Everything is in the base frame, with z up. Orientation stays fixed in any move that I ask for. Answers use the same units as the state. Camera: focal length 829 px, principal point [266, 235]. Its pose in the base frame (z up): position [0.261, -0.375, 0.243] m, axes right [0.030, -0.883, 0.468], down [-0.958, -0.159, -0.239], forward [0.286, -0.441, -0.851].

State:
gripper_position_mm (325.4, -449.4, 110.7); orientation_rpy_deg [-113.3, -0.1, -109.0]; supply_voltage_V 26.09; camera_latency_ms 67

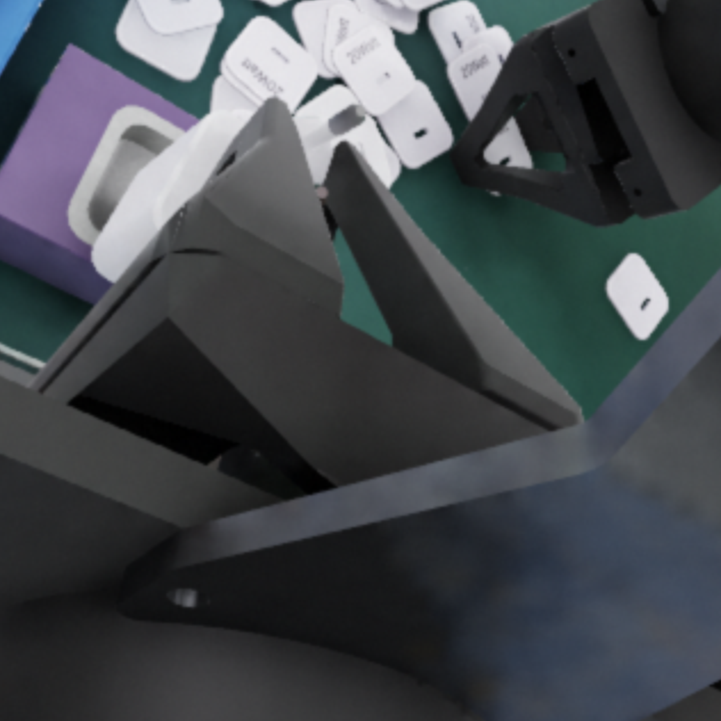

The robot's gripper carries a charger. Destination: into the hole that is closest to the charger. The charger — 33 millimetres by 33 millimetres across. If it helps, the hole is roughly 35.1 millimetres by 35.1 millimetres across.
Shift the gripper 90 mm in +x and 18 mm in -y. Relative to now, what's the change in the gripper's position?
(90.0, -18.0, 0.0)

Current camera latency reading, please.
67 ms
